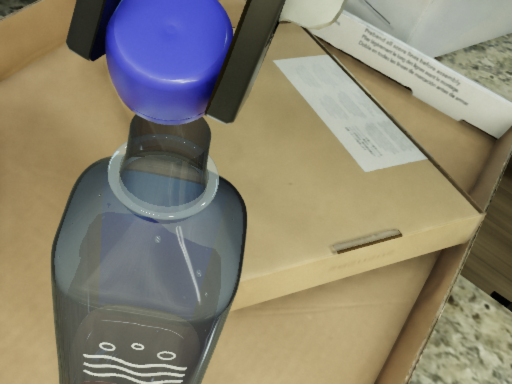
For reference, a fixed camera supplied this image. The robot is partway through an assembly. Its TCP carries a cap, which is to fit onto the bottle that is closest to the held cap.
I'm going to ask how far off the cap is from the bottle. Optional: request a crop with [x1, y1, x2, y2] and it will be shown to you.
[80, 0, 320, 240]
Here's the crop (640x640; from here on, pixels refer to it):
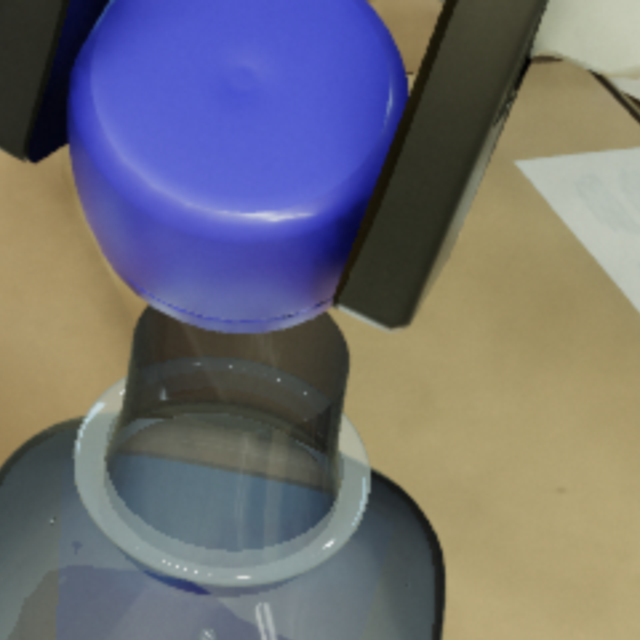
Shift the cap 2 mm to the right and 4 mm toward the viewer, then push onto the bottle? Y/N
No. Swing the cap's top 3° to the right and 23° away from the viewer, pivoting on its leading end. Then make that move, and push it straight on.
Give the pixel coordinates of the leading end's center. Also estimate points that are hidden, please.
(240, 199)
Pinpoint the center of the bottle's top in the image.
(243, 349)
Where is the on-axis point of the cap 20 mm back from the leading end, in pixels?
(242, 90)
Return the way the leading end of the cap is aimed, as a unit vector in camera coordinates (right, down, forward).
[-0.15, 0.28, 0.95]
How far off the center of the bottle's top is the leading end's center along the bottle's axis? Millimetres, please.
16 mm
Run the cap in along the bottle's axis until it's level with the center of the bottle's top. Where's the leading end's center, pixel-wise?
(223, 316)
